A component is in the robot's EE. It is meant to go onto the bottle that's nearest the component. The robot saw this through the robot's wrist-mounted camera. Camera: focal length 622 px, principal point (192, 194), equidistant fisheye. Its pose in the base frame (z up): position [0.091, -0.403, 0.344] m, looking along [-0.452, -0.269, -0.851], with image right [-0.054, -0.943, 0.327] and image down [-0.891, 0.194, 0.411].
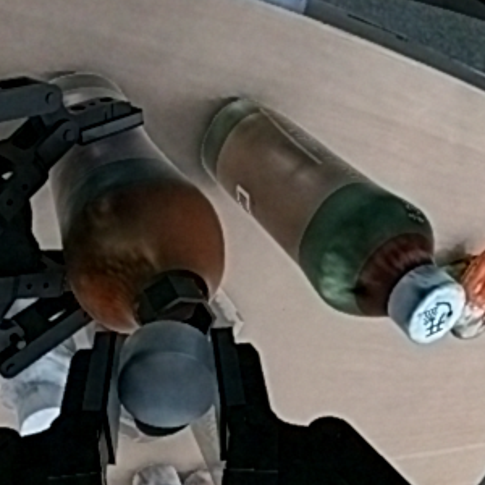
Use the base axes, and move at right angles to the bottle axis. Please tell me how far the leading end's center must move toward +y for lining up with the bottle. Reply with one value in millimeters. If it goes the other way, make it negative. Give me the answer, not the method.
-9.0

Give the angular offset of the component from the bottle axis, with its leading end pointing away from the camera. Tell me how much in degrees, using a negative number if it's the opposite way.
9

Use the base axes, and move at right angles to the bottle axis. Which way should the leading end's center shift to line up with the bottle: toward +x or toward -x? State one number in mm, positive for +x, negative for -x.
1.0

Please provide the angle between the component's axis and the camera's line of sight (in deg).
38°

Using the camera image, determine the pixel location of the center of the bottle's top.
(182, 326)

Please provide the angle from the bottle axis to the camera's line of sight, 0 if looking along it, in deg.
41°

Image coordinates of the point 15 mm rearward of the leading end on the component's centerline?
(167, 388)

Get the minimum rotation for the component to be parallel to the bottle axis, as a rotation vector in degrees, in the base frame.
[17, -4, 0]

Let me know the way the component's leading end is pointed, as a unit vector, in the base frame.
[-0.07, -0.29, -0.96]

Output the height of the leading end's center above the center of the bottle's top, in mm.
11.7 mm

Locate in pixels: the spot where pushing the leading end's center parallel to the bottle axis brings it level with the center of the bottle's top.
(156, 335)

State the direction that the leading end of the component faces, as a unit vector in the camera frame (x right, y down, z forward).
[-0.04, -0.39, 0.92]

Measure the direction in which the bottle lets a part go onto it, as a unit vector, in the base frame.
[0.00, 0.00, -1.00]

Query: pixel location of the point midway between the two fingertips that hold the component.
(165, 365)

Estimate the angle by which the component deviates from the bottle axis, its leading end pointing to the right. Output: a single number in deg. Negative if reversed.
15

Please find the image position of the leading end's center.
(167, 357)

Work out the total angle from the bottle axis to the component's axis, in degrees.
17°
